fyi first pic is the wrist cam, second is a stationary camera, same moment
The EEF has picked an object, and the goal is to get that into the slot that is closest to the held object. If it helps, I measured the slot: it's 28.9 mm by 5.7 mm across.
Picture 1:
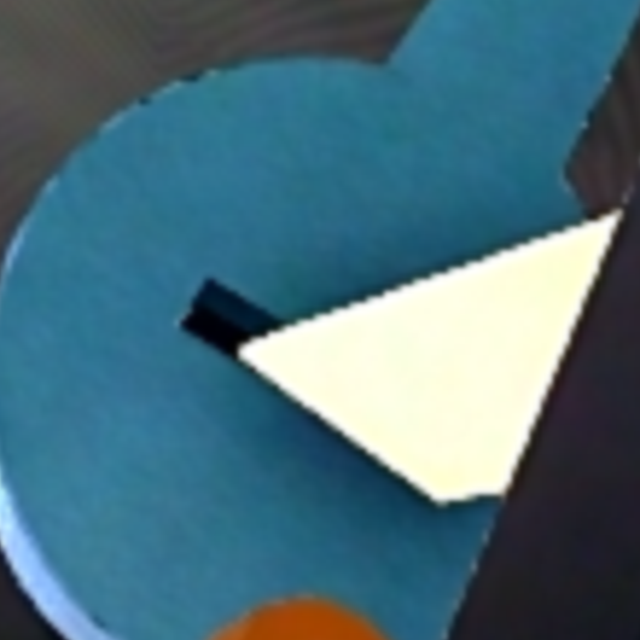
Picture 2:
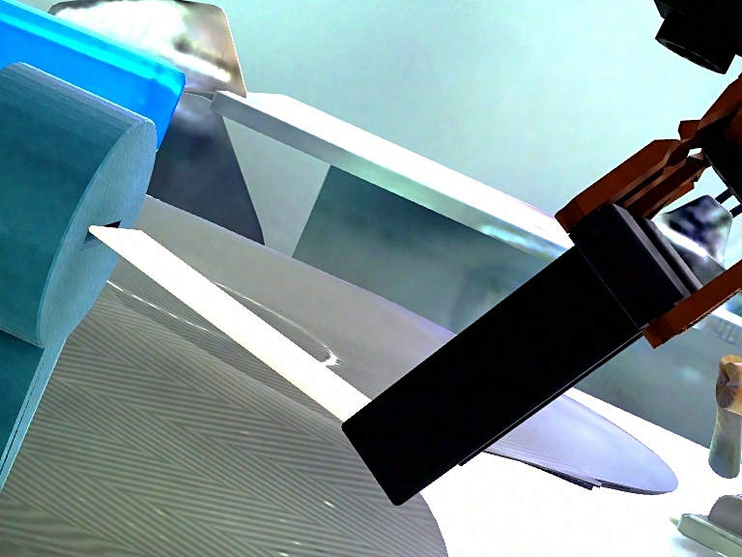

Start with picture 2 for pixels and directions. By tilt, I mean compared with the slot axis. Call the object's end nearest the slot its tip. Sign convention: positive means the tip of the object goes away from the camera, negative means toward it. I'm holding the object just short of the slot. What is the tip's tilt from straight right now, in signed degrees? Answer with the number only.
13

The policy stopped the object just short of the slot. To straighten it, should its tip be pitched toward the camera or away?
Its tip should be pitched toward the camera.

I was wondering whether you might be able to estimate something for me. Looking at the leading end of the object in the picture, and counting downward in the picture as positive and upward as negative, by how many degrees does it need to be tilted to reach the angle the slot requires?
+11°

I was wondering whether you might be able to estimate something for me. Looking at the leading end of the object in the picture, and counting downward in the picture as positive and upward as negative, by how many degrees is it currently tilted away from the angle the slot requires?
-11°

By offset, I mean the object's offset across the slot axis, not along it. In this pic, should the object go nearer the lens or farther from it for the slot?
Farther

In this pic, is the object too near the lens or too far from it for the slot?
Too near

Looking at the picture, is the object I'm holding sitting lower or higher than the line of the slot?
higher

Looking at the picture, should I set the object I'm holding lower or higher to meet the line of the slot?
lower
